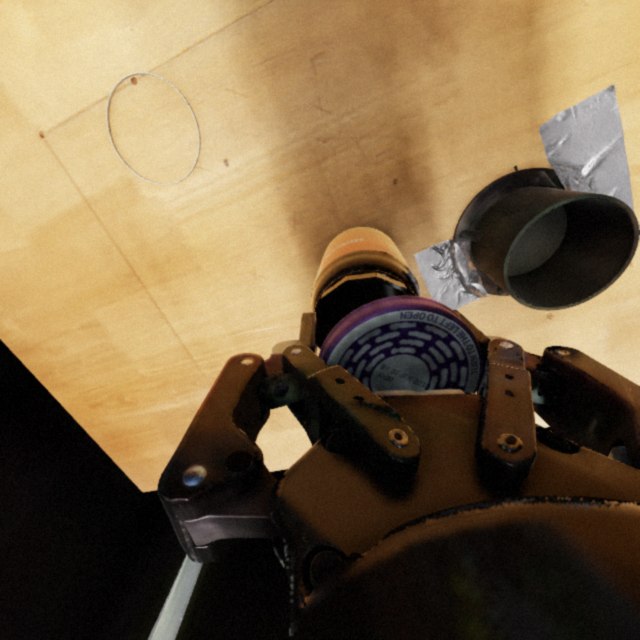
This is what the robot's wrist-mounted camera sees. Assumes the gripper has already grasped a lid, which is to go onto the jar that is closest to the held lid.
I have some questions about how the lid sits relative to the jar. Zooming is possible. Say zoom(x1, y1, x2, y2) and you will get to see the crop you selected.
zoom(250, 230, 490, 470)
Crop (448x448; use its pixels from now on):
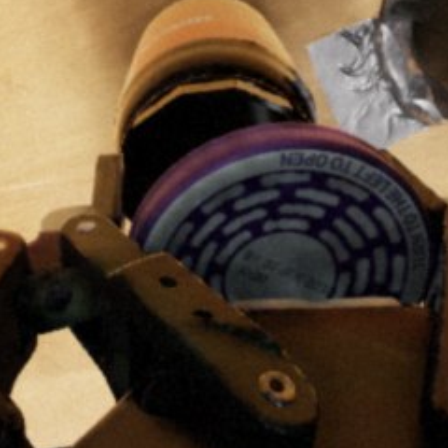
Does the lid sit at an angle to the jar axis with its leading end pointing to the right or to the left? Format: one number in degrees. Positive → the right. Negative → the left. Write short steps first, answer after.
Leading end at [271, 259]
10 mm back along its center line: [282, 286]
If it were straight, that would be at [277, 287]
The difference has a component of 5.7 px to the right
At about 4.84 px/mm, that's 5.7 / 4.84 = 1.2 mm
Its tail end leans asin(1.2 / 10) = 7° that way, so its leading end points to the left
So: -7
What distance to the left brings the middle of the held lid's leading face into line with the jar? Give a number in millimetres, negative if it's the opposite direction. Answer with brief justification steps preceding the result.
Leading end at [271, 259], jar at [218, 184]
Gap along the axis ≈ 38.8 mm
Pushed straight on, it lands at [253, 180]
Its miss has a component of 35.9 px to the right
Scale that way ≈ 3.47 px/mm
Offset = 35.9 / 3.47 = 10.3 mm
So: 10.3
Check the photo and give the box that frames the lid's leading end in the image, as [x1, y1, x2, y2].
[125, 121, 420, 370]
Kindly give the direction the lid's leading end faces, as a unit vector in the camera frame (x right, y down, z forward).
[-0.01, -0.41, 0.91]
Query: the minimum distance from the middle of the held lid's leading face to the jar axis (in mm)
10.3 mm
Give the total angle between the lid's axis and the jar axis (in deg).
7 deg
